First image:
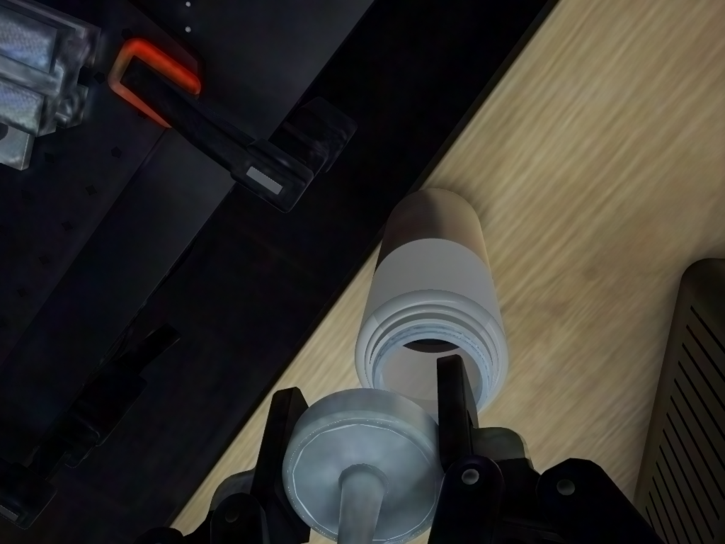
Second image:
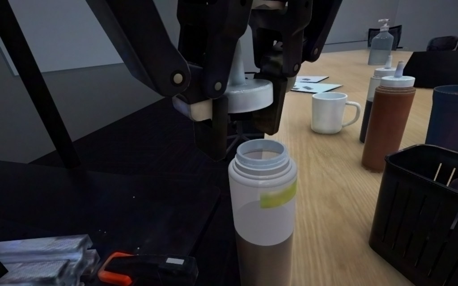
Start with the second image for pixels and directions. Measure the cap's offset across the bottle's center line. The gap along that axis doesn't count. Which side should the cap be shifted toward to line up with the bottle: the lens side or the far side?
the far side
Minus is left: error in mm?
-12.9 mm
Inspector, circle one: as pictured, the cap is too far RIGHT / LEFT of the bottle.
Left
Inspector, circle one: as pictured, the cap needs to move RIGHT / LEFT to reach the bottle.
Right
